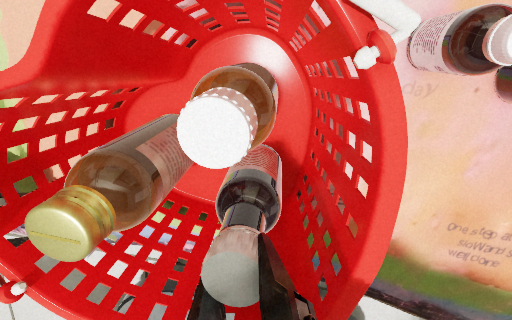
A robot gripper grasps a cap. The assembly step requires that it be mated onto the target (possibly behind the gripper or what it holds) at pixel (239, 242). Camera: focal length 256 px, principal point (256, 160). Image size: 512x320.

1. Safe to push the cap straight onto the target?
Not yet. Swing the cap's rear end 4.2° to the right and 4.0° away from the viewer, pivoting on its leading end. Move the cap 2.4 mm to the left and 2.6 mm toward the viewer. Then slide it straight on.
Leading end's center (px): (242, 251)
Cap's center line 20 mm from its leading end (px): (233, 279)
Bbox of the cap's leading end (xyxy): [213, 224, 272, 275]
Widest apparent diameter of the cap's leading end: 60 px
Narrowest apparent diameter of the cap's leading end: 49 px
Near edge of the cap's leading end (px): (248, 225)
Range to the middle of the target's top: 14.4 cm
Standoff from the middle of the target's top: 2.6 mm
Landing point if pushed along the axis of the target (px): (243, 247)
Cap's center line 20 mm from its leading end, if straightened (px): (236, 282)
